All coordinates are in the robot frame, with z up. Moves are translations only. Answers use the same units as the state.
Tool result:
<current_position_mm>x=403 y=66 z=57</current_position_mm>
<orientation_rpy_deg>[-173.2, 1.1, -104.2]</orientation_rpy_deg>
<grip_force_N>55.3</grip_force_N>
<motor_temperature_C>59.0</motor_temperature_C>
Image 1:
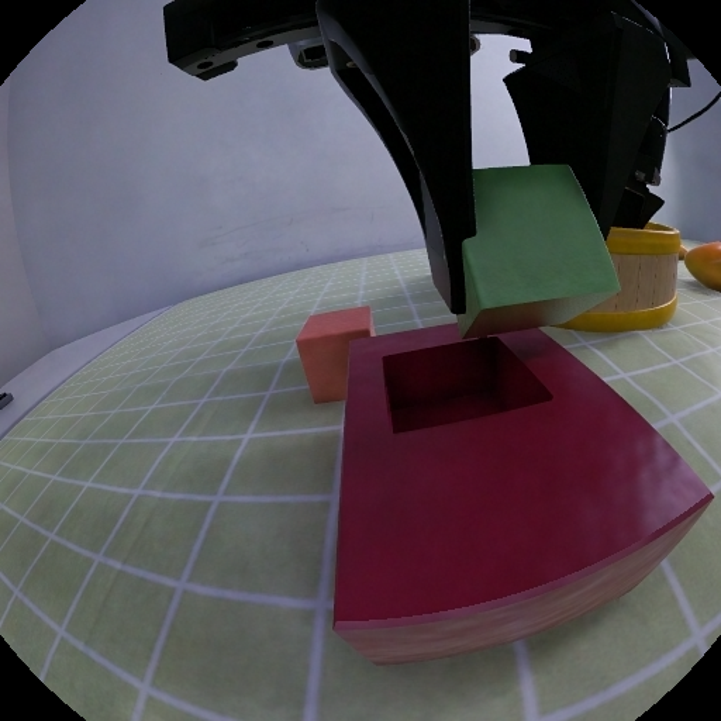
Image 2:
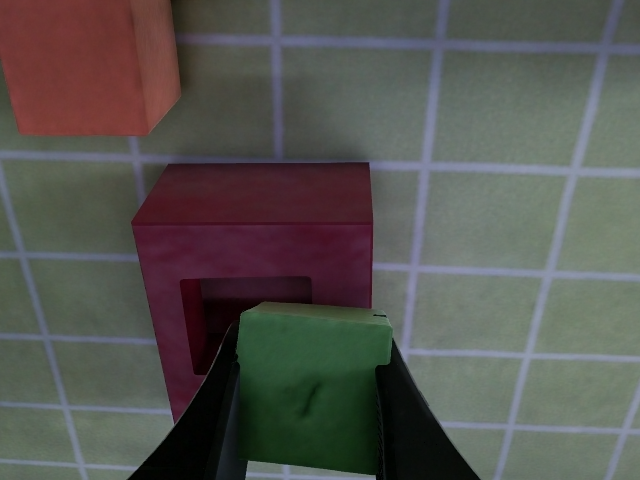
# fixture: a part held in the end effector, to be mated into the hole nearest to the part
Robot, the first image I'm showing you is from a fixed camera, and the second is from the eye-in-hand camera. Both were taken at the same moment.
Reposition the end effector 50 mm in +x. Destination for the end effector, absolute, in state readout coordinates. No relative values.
x=453 y=66 z=57
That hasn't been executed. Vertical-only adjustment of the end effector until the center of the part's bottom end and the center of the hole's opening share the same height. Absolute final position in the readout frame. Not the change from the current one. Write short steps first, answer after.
Now at x=403 y=66 z=57
Move by x=0 y=0 z=-13
x: 403 + 0 = 403
y: 66 + 0 = 66
z: 57 - 13 = 44
Answer: x=403 y=66 z=44
